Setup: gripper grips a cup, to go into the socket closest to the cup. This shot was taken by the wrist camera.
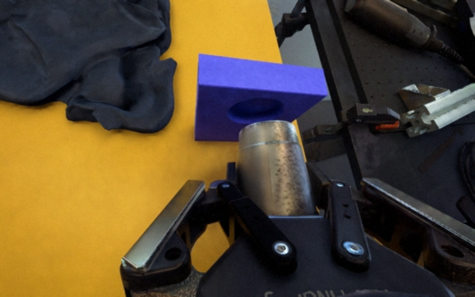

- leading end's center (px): (266, 130)
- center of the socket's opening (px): (255, 112)
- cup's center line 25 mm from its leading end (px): (269, 158)
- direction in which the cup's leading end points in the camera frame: [-0.06, -0.97, 0.23]
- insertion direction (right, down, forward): [-0.05, -0.97, 0.24]
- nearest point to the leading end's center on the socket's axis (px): (257, 130)
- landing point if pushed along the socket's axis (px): (264, 112)
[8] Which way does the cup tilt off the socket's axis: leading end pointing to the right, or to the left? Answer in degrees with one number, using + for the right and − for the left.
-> 0
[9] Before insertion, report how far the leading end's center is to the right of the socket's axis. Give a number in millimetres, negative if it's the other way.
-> 8.1
